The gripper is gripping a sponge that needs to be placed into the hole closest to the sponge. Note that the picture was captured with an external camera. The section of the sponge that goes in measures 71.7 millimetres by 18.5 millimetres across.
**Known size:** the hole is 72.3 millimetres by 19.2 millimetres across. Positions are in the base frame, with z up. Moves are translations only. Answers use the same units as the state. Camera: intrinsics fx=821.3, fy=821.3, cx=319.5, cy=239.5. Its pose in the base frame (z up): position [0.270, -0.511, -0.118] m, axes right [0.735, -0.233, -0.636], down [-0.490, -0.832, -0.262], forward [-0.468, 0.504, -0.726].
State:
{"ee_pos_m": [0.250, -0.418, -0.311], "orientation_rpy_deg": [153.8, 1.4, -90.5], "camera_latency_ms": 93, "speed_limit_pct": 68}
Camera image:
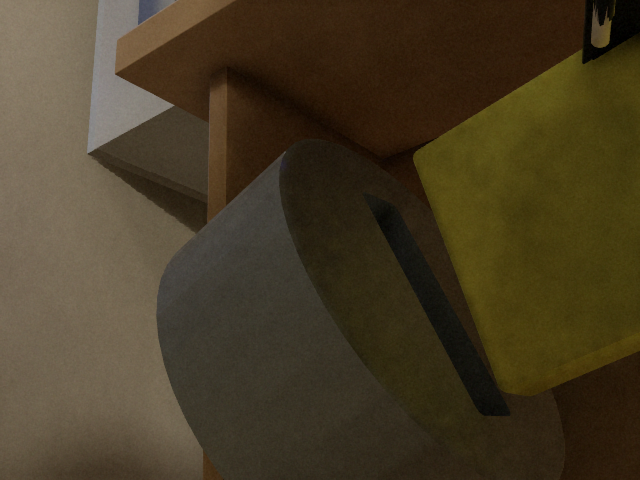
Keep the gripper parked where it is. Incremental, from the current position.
[0.000, 0.000, 0.000]

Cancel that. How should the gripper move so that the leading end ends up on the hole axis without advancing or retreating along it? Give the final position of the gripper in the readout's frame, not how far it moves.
[0.250, -0.419, -0.311]
